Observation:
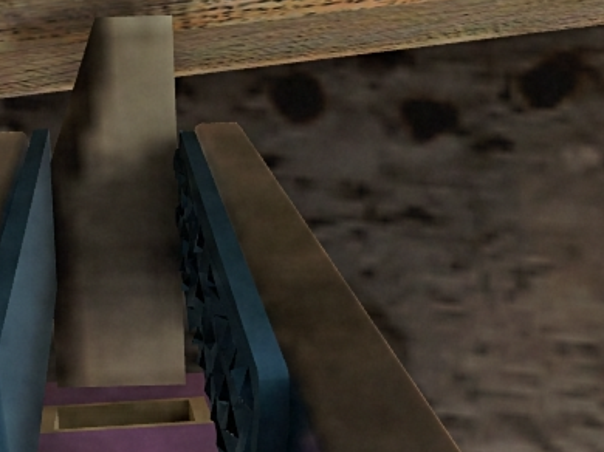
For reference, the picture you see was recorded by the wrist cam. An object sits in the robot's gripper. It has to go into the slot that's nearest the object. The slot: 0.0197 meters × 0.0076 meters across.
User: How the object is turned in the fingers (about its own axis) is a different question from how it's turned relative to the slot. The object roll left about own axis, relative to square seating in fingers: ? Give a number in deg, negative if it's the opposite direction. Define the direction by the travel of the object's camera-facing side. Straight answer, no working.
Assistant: 1.0
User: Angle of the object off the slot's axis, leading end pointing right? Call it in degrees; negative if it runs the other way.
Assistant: -1.2
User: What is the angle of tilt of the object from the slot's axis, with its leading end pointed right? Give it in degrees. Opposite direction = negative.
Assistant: -1.2
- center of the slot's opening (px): (123,414)
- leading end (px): (121,378)
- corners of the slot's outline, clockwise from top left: (57,407), (189,399), (195,421), (53,429)
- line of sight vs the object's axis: 69.2°
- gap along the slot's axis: 5 mm
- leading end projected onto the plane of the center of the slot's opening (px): (123,412)
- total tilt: 1.2°
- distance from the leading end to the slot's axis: 1 mm
